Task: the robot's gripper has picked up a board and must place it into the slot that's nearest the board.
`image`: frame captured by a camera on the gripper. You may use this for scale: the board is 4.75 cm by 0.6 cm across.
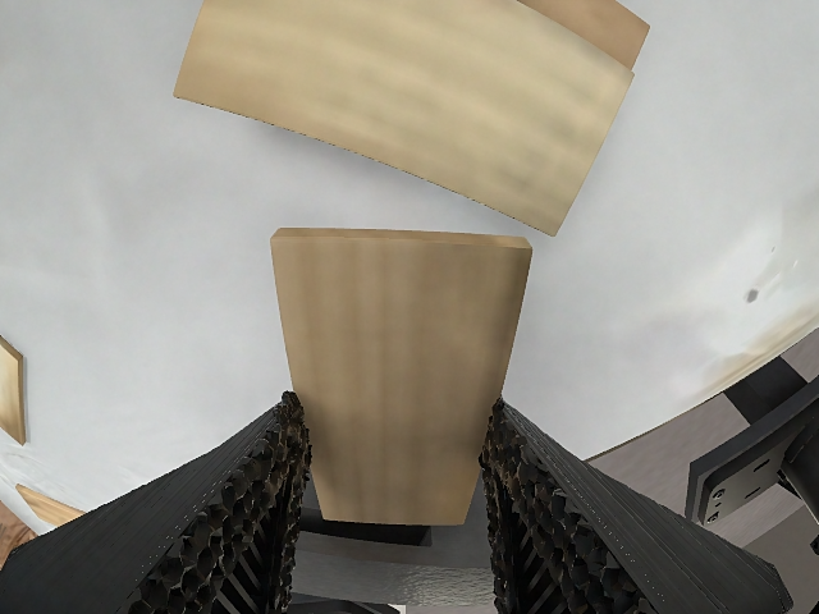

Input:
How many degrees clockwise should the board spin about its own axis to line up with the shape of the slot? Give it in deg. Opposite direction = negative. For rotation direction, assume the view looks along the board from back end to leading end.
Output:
-1
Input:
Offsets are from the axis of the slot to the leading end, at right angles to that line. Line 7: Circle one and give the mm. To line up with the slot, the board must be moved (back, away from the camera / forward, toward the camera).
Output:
Forward, toward the camera, 3 mm
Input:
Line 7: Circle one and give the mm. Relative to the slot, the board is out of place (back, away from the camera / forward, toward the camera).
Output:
Back, away from the camera, 3 mm
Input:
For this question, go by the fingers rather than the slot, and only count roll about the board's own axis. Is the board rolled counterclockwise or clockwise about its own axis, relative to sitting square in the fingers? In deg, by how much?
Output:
1° clockwise
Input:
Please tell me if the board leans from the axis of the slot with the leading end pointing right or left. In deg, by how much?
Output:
10° right
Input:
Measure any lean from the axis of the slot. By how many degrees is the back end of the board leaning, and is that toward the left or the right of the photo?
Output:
10°, toward the left.
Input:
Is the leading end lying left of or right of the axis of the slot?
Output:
Right
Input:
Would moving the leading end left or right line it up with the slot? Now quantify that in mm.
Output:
10 mm left
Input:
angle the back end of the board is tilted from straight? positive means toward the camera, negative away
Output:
+7°
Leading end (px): (393, 517)
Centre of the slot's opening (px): (360, 528)
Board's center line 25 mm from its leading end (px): (394, 478)
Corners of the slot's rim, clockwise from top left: (290, 504), (430, 524), (432, 547), (285, 527)
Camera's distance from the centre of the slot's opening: 14.9 cm
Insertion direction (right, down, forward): [-0.23, 0.86, 0.45]
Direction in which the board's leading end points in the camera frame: [-0.04, 0.85, 0.53]
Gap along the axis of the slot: 9 mm
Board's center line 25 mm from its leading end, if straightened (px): (410, 474)
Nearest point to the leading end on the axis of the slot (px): (364, 514)
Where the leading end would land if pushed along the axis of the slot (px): (388, 530)
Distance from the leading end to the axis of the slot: 10 mm
